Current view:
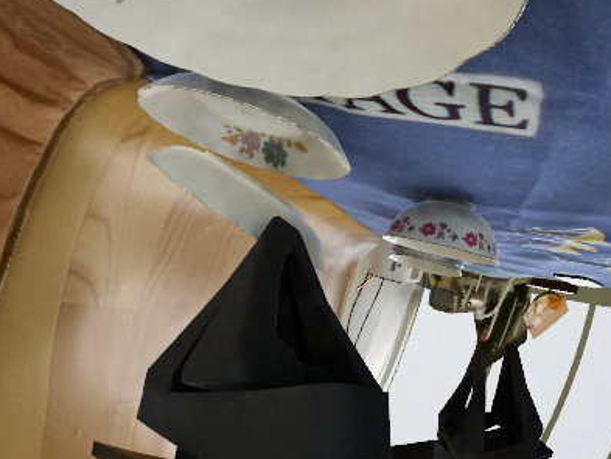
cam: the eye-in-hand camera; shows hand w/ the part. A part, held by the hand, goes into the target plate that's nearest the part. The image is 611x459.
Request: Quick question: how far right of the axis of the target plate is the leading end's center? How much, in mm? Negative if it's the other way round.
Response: +14.7

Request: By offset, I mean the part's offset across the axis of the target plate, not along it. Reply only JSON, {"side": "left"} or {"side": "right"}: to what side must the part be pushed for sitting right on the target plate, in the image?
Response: {"side": "left"}

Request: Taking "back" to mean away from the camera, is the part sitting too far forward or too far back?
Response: too far back

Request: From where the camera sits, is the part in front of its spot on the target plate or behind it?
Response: behind

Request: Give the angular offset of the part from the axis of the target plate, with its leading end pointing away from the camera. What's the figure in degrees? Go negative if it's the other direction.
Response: -4

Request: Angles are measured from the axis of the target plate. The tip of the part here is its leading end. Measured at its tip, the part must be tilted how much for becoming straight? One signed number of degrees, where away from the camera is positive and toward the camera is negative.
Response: +4°

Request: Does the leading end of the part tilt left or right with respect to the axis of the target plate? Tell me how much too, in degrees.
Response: right, 15°

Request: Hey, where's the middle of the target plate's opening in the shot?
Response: (240, 140)

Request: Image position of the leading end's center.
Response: (254, 184)

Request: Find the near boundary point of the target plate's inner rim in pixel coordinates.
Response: (246, 105)

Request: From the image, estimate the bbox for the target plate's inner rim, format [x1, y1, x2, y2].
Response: [141, 88, 344, 178]

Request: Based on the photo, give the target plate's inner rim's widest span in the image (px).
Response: 216 px

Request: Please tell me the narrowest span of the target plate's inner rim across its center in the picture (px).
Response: 54 px

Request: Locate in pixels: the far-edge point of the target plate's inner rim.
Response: (237, 159)

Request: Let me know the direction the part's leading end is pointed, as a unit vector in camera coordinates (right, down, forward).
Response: [0.54, -0.82, 0.15]

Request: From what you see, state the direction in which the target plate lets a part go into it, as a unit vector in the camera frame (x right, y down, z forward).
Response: [0.31, -0.93, 0.20]

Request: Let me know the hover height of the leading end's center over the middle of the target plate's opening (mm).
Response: 17.2 mm

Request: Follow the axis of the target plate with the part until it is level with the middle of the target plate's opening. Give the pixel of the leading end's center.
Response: (265, 154)

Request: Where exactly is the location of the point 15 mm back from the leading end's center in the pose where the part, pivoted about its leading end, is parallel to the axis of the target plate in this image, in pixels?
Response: (245, 210)
